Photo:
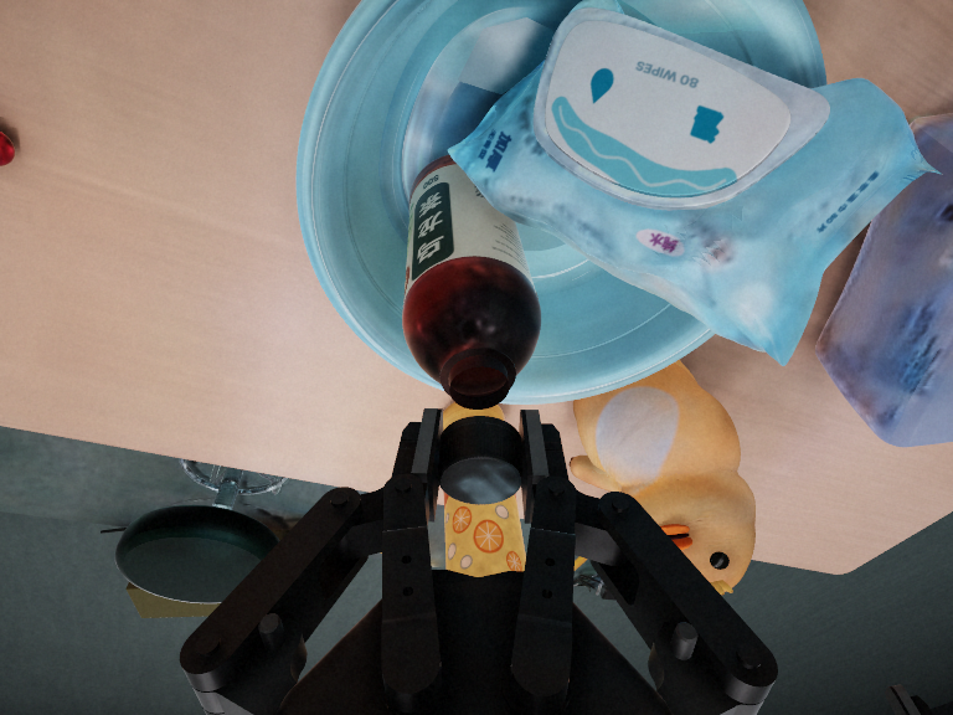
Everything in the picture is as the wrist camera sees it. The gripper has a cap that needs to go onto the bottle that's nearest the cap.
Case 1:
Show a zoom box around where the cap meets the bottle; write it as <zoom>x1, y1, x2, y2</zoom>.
<zoom>390, 310, 600, 520</zoom>
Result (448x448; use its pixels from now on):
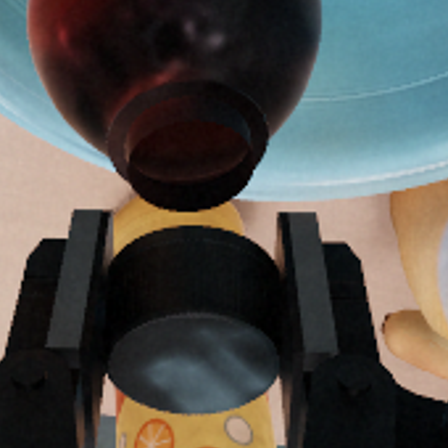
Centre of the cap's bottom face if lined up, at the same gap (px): [203, 276]
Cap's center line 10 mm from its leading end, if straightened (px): [198, 329]
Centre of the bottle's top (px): [188, 143]
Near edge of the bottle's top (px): [181, 81]
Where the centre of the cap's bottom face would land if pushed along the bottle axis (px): [179, 150]
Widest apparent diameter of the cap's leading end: 175 px
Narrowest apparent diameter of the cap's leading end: 112 px
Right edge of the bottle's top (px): [269, 134]
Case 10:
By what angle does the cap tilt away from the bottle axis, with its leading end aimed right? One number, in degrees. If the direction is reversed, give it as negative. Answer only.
5
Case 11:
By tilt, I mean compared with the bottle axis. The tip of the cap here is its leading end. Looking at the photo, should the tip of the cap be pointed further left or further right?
It should be pointed further left.
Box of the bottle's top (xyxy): [107, 81, 268, 200]
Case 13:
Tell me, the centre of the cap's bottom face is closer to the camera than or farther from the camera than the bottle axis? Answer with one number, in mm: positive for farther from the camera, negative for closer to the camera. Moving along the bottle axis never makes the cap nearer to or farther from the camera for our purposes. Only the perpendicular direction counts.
1
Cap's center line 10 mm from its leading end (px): [192, 330]
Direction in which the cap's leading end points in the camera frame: [0.02, -0.67, 0.75]
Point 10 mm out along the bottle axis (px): [192, 179]
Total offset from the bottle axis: 2 mm
